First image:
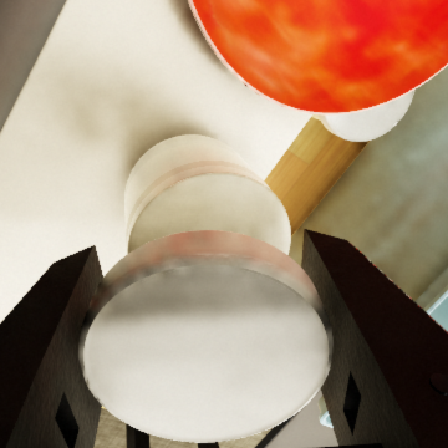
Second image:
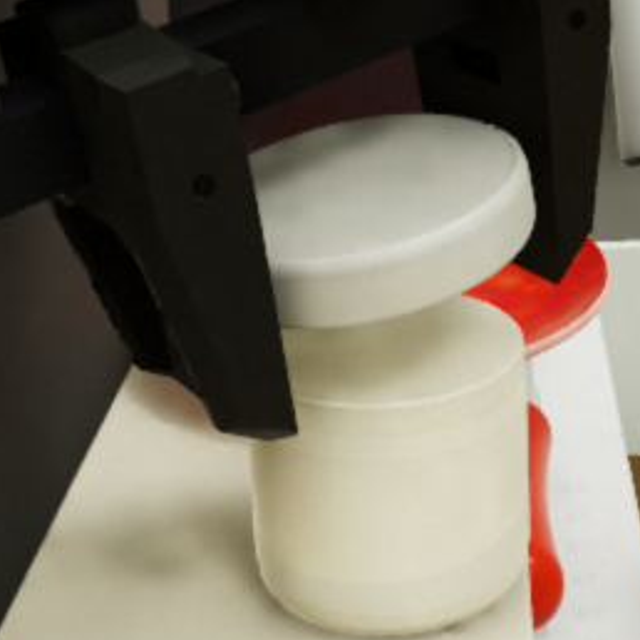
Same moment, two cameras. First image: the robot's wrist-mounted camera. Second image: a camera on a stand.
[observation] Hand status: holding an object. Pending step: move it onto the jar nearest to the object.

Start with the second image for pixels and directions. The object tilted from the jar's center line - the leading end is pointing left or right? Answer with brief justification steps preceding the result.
Leading end at (367,240)
10 mm back along its center line: (352,171)
If it were straight, that would be at (364,167)
The difference has a component of 11.4 px left
At about 7.75 px/mm, that's 11.4 / 7.75 = 1.5 mm
Its rear end leans asin(1.5 / 10) = 9° that way, so its leading end points right
Answer: right
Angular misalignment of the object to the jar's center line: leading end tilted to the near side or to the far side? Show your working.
If it were straight, the object would be seen about 70° from end-on
It's seen about 64° from end-on
Its rear end leans 70 - 64 = 6° to the near side, so its leading end points to the far side
Answer: far side
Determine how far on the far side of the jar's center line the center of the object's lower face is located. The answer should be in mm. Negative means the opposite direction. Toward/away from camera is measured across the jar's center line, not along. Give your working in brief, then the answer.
The second image: leading end at (367,240), jar at (384,340)
The first image: leading end at (205,329), jar at (212,252)
Let g be the gap along the axis, d the offset away from the second image's camera, and s the offset to the right in the second image
s ≈ -1.7 mm
In the second image it looks 13.2 mm out along the axis: 0.91 g + 0.41 d = 13.2
In the first image it looks 13.3 mm out along the axis: 0.56 g - 0.53 d + 0.64 s = 13.3
Solving: g = 18.1 mm, d = -8.0 mm
Answer: -8.0
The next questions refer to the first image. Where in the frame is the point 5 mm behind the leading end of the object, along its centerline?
(206,349)
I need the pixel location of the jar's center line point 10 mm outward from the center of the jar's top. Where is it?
(223,276)
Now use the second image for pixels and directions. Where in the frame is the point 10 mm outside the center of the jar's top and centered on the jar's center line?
(381,274)
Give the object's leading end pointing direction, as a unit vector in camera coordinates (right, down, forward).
[0.16, 0.90, 0.40]
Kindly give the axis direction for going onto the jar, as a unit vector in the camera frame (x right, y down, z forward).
[0.02, 0.95, 0.30]
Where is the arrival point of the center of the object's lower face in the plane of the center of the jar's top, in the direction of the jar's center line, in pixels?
(373,365)
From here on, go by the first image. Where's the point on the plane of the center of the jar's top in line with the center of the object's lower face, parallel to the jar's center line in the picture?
(190,276)
